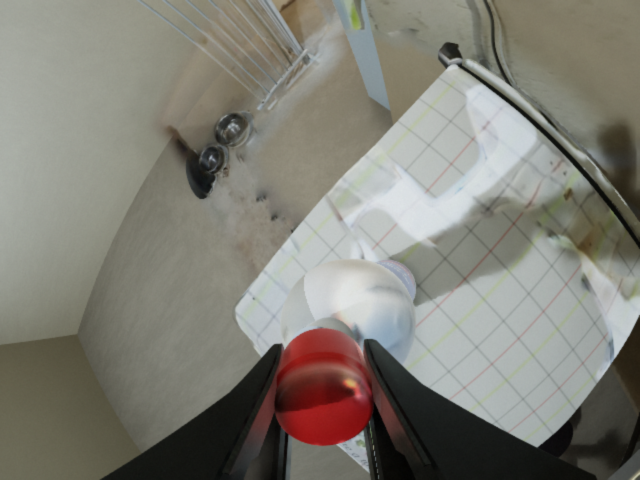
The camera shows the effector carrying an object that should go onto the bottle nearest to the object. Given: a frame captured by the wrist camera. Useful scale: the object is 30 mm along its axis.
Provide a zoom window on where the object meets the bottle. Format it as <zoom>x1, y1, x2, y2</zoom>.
<zoom>230, 290, 420, 480</zoom>
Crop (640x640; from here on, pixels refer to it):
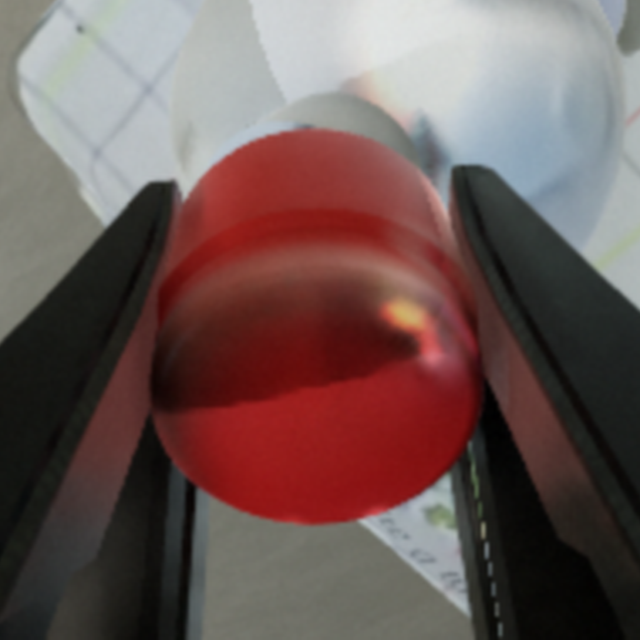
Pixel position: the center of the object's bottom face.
[313, 251]
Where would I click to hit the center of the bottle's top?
[290, 215]
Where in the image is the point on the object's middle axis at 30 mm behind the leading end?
[318, 417]
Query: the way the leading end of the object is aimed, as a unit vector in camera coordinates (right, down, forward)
[0.00, -0.02, 1.00]
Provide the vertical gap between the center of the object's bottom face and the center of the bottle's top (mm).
9 mm
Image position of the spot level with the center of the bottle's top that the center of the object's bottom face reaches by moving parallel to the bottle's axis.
[340, 223]
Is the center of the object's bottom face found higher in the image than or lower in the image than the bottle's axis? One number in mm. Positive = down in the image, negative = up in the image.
0
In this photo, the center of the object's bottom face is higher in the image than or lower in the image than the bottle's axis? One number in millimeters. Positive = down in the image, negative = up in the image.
0
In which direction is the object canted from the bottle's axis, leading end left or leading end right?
Left
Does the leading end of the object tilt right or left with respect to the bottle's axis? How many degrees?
Left, 20°
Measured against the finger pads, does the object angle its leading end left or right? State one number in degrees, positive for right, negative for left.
0
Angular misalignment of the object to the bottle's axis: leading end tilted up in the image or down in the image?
Up
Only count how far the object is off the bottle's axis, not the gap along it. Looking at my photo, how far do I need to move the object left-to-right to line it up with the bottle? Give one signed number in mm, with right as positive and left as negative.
-6 mm
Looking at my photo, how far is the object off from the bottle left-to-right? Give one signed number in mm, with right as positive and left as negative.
+6 mm
